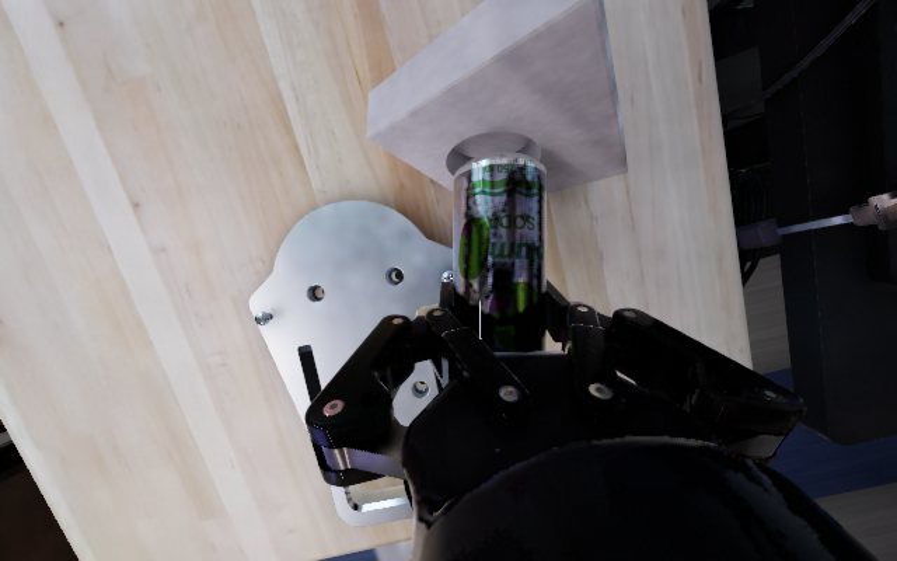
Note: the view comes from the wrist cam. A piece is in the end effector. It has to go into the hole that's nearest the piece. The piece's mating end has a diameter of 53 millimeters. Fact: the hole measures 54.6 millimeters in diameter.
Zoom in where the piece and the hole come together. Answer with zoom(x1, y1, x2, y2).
zoom(360, 50, 680, 370)
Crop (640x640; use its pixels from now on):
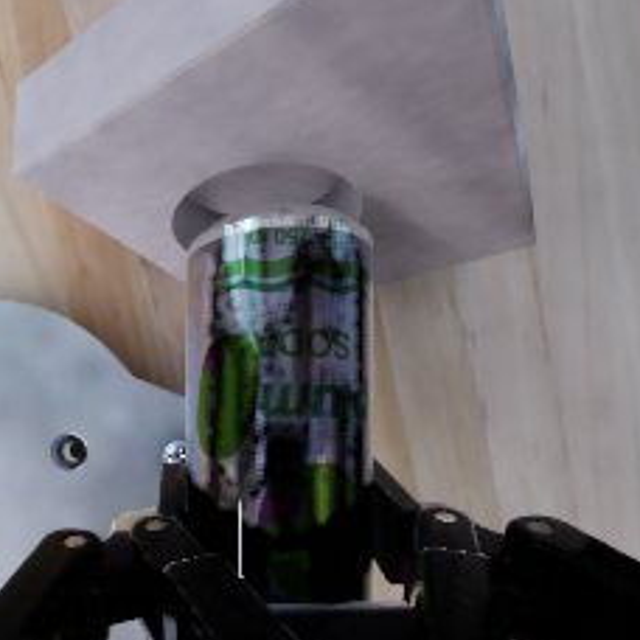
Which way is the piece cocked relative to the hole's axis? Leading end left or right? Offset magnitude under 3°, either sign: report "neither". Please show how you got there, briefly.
Leading end at (277, 238)
50 mm back along its center line: (276, 409)
If it were straight, that would be at (280, 405)
The difference has a component of 4.2 px left
At about 3.55 px/mm, that's 4.2 / 3.55 = 1.2 mm
Its tail end leans asin(1.2 / 50) = 1° that way, so its leading end points right
Answer: neither
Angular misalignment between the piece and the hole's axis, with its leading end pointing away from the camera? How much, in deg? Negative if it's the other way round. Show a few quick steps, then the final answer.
If it were straight, the piece would be seen about 60° from end-on
It's seen about 68° from end-on
Its tail end leans 68 - 60 = 8° farther from the camera, so its leading end points closer to the camera
Answer: -8
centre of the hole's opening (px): (264, 224)
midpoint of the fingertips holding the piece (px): (265, 483)
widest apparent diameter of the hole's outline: 191 px
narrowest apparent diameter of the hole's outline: 105 px
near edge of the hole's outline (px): (261, 163)
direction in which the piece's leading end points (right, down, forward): [0.00, -1.00, 0.00]
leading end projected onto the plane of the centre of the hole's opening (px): (276, 223)
